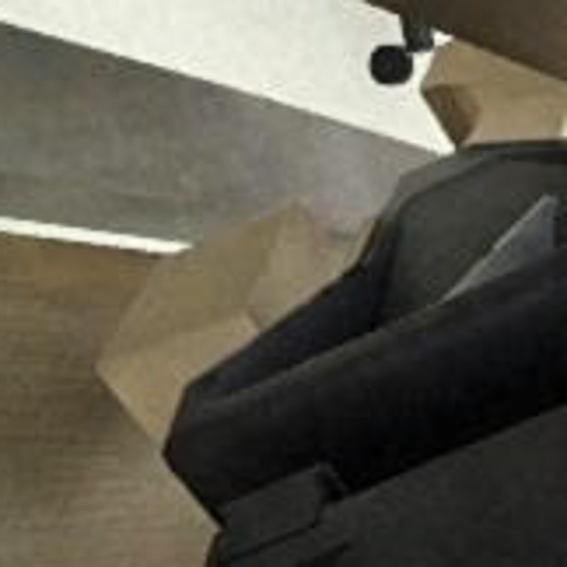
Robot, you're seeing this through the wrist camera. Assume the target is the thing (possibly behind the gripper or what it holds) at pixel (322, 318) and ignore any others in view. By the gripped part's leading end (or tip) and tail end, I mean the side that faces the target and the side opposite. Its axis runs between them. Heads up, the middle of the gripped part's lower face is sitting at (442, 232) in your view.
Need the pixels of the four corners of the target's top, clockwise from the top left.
(300, 195), (390, 321), (345, 447), (242, 313)
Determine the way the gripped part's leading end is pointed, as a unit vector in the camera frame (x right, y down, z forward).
[-0.88, 0.32, 0.34]
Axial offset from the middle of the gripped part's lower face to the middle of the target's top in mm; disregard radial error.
33.3 mm
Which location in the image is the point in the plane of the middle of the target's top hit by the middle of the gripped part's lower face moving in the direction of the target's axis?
(252, 302)
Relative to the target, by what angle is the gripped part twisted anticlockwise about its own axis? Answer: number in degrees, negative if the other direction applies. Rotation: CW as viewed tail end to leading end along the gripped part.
0
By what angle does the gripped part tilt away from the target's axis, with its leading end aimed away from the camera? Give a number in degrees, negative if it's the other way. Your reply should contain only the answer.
0
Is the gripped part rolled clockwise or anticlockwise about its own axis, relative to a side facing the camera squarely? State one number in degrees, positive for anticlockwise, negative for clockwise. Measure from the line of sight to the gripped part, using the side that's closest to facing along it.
+29
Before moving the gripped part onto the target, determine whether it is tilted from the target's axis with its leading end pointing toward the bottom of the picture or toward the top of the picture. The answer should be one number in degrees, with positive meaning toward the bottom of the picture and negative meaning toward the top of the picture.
-1
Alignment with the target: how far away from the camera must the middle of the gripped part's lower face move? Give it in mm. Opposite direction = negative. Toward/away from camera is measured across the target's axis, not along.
+17.0
